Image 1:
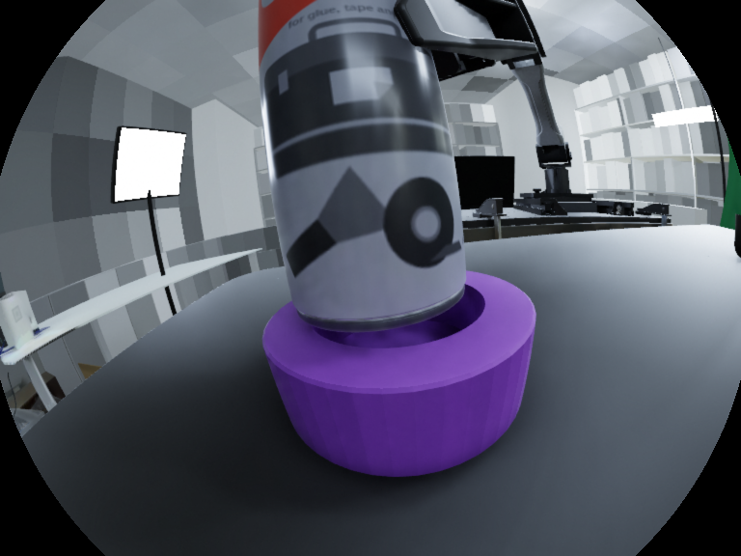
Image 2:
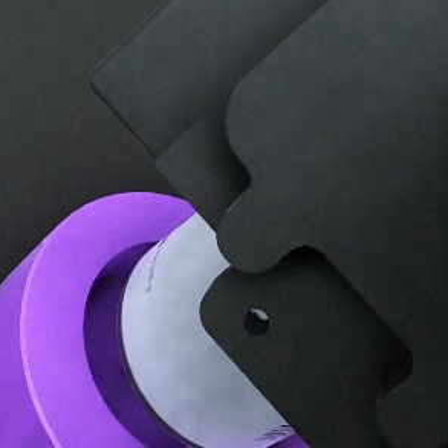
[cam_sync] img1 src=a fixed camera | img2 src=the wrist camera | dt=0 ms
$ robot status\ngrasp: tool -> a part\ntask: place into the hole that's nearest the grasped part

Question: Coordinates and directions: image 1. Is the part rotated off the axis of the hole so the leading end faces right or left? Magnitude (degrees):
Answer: Right, 1°
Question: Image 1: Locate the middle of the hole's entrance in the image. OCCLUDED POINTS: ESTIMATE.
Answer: (396, 302)
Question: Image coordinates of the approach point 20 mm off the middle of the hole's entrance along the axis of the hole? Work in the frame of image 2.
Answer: (233, 309)
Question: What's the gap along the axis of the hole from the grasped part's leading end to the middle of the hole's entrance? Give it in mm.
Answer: 3.0 mm
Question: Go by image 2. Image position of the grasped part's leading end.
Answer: (209, 343)
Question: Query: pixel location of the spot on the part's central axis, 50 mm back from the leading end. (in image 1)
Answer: (355, 130)
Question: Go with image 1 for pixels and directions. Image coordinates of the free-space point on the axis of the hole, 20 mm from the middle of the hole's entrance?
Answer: (389, 237)
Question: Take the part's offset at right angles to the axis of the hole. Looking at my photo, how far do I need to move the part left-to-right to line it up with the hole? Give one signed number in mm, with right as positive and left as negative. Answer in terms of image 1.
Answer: +4.7 mm
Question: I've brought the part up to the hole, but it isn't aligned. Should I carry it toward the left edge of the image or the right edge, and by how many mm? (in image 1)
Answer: The right edge, 4.7 mm
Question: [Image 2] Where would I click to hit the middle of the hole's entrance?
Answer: (185, 344)
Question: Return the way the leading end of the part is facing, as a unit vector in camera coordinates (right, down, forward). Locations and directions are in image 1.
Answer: [0.15, 0.96, 0.25]
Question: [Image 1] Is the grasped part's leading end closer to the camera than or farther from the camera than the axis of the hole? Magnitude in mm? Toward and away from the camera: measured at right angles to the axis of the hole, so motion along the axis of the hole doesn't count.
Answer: Farther, 0.5 mm
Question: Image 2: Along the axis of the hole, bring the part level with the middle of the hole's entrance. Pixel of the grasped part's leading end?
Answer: (202, 348)
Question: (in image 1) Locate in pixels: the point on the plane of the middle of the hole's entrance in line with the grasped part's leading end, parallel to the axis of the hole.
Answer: (381, 303)
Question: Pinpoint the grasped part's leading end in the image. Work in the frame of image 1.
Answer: (380, 294)
